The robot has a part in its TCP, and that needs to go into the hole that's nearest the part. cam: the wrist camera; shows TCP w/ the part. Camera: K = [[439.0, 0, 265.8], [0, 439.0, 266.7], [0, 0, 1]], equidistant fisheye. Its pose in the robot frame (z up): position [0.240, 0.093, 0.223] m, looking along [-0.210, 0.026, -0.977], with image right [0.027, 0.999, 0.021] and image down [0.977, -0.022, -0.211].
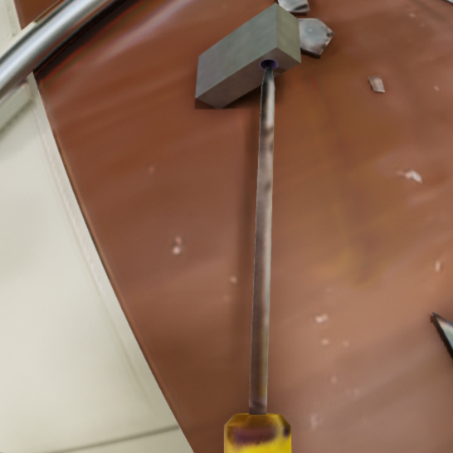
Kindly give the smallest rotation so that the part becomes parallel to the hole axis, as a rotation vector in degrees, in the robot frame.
[0, 4, 1]
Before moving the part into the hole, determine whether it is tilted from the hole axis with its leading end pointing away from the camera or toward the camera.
Away
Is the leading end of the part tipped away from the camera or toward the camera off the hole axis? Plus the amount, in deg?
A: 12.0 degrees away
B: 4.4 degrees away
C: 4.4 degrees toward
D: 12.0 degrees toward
B
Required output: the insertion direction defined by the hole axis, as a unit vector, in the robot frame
[-1.00, 0.02, 0.00]
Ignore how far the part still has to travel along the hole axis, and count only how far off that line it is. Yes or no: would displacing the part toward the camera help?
Yes
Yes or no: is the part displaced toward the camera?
No
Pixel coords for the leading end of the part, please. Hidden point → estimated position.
(268, 68)
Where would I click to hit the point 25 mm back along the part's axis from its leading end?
(268, 110)
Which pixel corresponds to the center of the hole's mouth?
(268, 64)
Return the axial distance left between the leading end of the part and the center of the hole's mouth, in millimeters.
1.1
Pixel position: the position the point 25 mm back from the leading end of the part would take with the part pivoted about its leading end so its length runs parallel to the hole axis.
(269, 112)
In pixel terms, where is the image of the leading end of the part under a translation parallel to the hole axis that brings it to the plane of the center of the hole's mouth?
(268, 67)
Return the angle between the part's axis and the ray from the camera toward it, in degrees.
47.6
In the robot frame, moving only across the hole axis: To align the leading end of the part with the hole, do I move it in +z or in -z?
+z
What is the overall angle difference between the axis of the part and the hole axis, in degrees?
4.4
